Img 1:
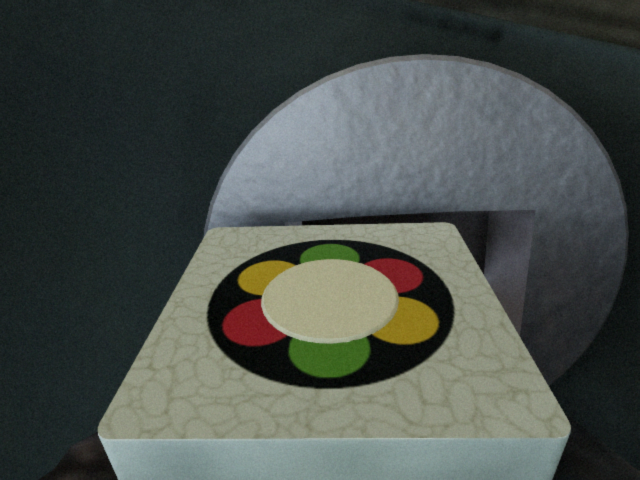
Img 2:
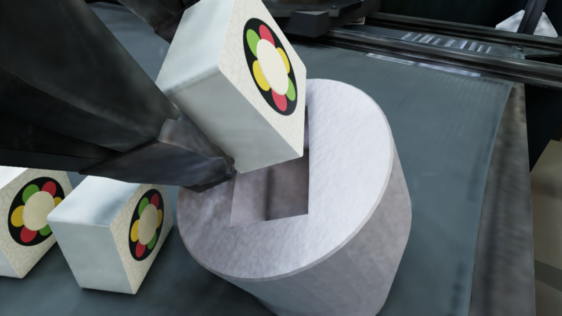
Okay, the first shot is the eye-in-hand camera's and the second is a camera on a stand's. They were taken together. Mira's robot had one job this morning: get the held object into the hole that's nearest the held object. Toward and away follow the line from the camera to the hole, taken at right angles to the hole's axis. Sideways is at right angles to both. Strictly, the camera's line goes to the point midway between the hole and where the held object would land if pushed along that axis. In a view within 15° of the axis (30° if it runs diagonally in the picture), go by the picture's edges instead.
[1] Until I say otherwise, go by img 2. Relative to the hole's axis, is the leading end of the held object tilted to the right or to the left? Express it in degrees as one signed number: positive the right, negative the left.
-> 6

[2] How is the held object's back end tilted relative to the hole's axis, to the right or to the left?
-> left

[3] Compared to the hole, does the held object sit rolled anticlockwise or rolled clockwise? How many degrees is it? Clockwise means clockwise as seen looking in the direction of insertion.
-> clockwise, 3°

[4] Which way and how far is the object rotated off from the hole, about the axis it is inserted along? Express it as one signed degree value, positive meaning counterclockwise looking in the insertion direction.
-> -3°

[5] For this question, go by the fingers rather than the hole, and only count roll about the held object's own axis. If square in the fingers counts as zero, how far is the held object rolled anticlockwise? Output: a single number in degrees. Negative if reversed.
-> -1

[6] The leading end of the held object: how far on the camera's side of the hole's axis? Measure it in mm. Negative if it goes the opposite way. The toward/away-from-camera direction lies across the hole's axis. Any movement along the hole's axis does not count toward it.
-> -9.9

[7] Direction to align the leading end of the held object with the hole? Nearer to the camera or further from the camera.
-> nearer
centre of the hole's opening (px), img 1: (406, 281)
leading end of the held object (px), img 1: (331, 281)
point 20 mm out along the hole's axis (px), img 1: (426, 351)
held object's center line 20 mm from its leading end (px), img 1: (331, 371)
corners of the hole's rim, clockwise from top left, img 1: (284, 220), (536, 207), (519, 338), (298, 344)
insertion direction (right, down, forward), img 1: [0.06, -0.38, 0.92]
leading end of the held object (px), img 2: (276, 118)
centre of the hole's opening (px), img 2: (271, 161)
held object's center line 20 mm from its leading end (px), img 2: (239, 77)
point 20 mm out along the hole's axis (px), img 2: (239, 121)
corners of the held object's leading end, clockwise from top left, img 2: (256, 89), (306, 68), (303, 158), (242, 175)
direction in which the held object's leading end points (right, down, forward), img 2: [0.52, 0.51, 0.69]
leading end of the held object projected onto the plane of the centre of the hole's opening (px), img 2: (282, 128)
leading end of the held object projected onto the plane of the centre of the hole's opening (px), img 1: (332, 268)
